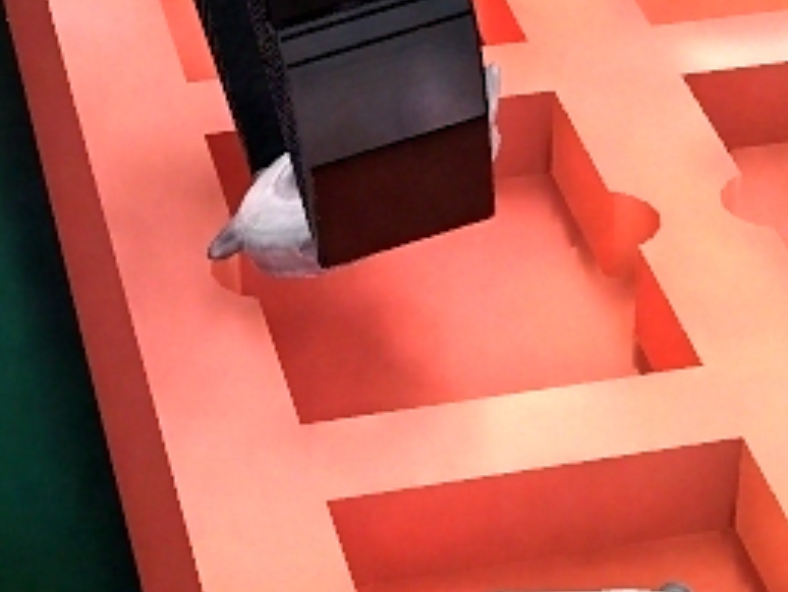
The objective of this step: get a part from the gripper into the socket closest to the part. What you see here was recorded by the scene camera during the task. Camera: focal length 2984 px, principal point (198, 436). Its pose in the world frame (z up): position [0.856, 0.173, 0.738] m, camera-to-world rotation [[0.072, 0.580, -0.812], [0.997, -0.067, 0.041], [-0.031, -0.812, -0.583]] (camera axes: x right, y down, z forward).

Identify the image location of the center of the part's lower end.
(378, 205)
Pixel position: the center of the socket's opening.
(437, 246)
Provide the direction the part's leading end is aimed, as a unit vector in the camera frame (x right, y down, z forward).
[0.47, 0.79, 0.39]
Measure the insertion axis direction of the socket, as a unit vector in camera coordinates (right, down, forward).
[0.03, 0.81, 0.58]
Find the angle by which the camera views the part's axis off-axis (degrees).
69 degrees
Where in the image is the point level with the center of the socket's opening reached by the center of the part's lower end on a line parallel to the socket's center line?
(378, 272)
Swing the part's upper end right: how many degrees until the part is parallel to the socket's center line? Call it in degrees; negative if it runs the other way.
27
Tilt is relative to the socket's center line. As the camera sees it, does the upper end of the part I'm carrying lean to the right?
No
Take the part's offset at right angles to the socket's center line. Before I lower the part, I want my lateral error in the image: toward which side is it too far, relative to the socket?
The left.
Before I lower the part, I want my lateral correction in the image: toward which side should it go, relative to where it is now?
The right.
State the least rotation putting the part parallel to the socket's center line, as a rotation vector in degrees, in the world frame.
[-26, 10, 0]
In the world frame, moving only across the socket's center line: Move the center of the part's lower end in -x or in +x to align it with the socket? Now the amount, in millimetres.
-x, 6.3 mm
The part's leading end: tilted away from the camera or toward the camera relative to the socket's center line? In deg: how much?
Toward, 7 degrees
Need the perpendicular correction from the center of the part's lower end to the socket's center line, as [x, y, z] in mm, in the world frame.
[-6.3, 10.1, 0.0]
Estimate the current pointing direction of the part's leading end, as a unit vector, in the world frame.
[0.17, 0.43, -0.88]
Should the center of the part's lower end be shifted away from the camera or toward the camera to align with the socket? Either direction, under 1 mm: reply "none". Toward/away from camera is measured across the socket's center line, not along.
Away
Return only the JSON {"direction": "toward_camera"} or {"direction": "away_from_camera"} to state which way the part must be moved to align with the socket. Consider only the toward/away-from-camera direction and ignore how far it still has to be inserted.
{"direction": "away_from_camera"}
